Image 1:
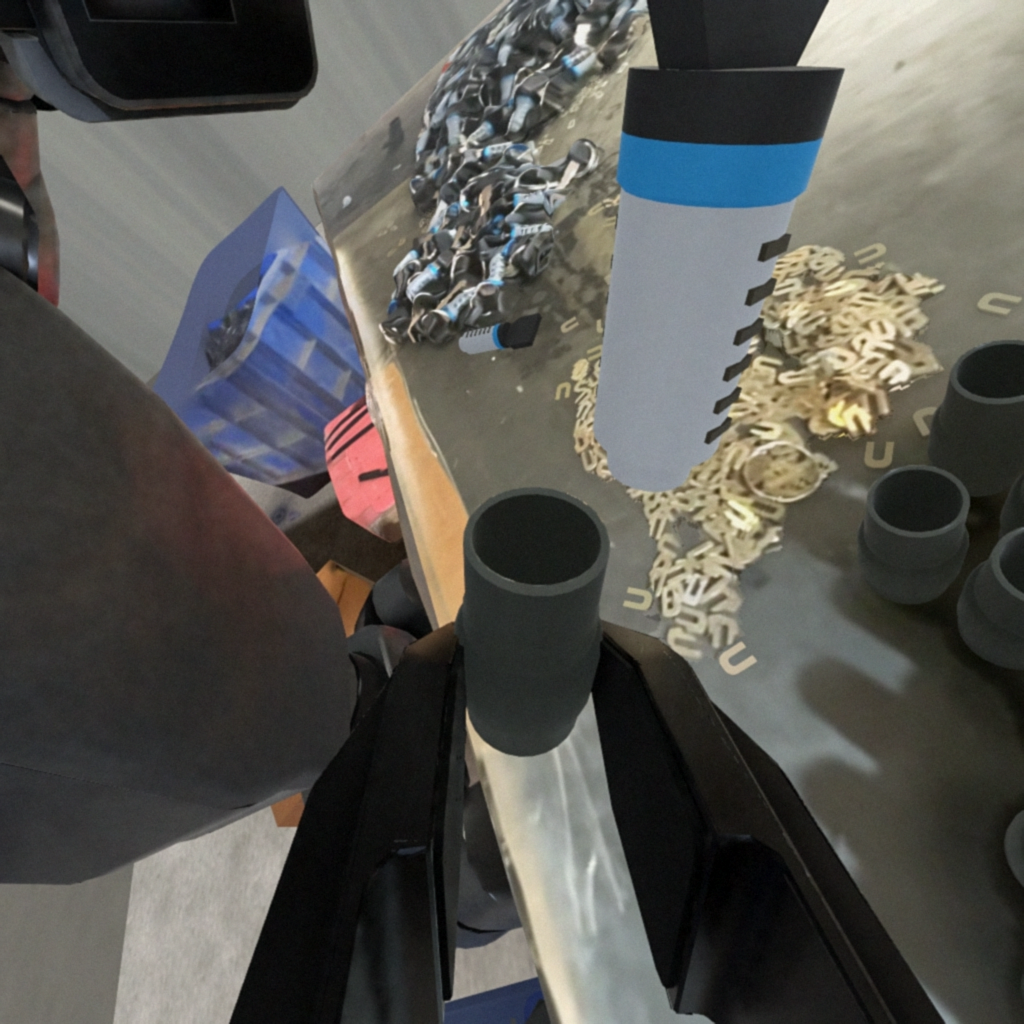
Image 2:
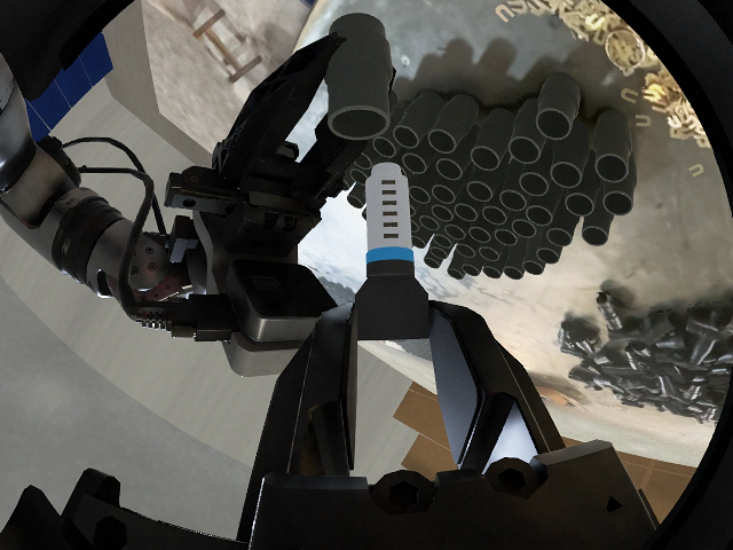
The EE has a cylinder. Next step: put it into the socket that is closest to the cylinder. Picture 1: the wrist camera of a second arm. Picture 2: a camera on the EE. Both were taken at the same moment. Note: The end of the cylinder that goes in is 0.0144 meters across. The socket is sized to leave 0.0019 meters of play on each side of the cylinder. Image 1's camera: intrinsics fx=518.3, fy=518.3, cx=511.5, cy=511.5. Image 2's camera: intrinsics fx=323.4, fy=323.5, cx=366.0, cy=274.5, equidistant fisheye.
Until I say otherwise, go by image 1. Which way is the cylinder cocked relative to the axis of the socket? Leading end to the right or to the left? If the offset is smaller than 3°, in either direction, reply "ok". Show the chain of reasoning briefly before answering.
Leading end at [647, 466]
30 mm back along its center line: [706, 188]
If it were straight, that would be at [714, 189]
The difference has a component of 7.7 px to the left
At about 11.94 px/mm, that's 7.7 / 11.94 = 0.6 mm
Its rear end leans asin(0.6 / 30) = 1° that way, so its leading end points to the right
Answer: ok
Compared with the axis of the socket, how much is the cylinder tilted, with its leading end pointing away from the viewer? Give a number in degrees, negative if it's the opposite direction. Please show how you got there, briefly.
Leading end at [647, 466]
30 mm back along its center line: [706, 188]
If it were straight, that would be at [714, 189]
The difference has a component of 0.4 px away from the viewer
At about 2.51 px/mm, that's 0.4 / 2.51 = 0.2 mm
Its rear end leans asin(0.2 / 30) = 0° that way
Answer: 0
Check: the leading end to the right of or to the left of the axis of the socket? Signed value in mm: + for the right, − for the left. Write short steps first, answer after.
Leading end at [647, 466], socket at [537, 533]
Gap along the axis ≈ 12.4 mm
Pushed straight in, it lands at [630, 536]
Its miss has a component of 92.9 px to the right
Scale that way ≈ 7.13 px/mm
Offset = 92.9 / 7.13 = 13.0 mm
Answer: +13.0
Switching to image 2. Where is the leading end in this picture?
[386, 169]
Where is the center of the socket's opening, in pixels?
[358, 125]
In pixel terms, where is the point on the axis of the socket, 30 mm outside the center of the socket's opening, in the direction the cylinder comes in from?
[361, 207]
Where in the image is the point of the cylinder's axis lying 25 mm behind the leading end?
[389, 237]
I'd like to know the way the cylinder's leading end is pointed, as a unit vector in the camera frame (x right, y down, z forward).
[-0.02, -0.99, 0.16]
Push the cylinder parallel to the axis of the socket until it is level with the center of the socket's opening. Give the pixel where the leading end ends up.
[384, 139]
